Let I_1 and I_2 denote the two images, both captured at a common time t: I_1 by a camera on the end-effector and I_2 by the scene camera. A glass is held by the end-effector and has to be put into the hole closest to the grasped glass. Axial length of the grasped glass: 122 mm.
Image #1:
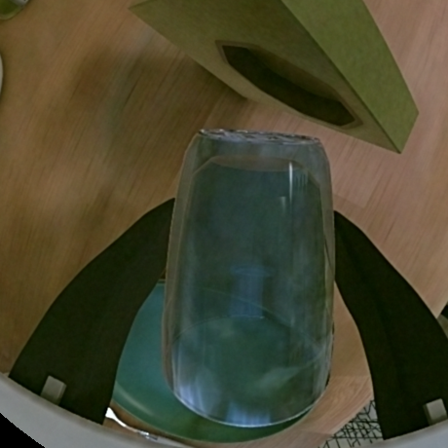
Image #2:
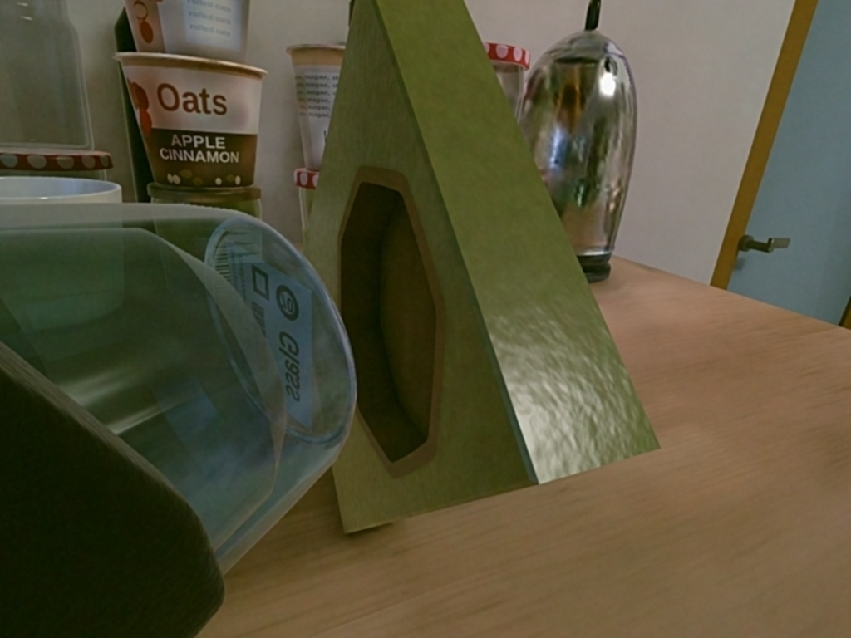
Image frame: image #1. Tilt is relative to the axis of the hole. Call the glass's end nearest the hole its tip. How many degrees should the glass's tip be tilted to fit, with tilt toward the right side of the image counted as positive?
26°
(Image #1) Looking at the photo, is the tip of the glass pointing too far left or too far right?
It's pointing too far left.
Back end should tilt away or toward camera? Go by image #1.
toward
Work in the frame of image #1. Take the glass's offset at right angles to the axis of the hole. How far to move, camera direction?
0.6 mm toward the camera.
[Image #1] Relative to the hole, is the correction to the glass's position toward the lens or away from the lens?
Toward the lens
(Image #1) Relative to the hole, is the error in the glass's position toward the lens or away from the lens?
Away from the lens
